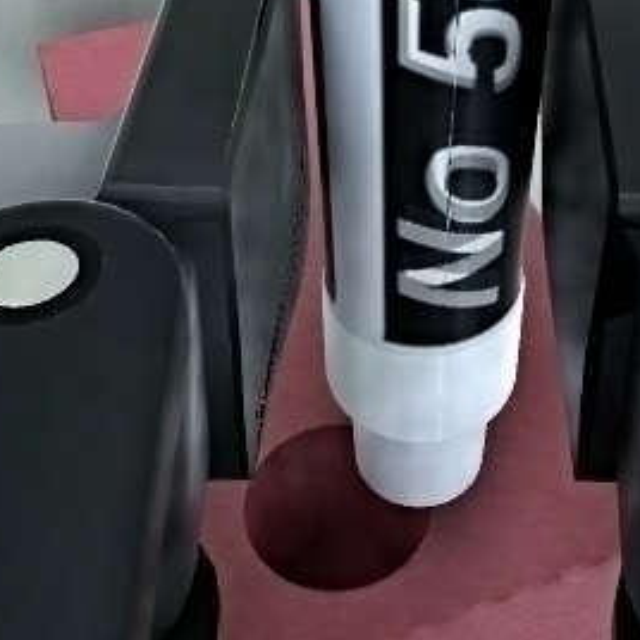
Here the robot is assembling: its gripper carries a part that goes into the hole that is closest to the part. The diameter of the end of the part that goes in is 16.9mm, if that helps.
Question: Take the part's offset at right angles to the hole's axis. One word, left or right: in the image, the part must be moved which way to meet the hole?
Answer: left
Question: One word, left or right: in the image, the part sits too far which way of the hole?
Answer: right
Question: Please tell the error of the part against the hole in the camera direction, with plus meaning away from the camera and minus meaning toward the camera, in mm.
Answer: +1.6 mm
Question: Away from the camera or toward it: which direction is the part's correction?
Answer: Toward the camera.
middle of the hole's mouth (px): (338, 502)
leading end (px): (418, 450)
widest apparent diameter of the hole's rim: 190 px
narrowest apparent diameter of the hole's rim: 166 px
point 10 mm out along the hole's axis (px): (334, 436)
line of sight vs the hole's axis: 34 deg
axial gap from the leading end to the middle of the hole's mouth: 5.3 mm
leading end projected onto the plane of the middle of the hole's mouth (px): (418, 484)
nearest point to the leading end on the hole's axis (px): (336, 467)
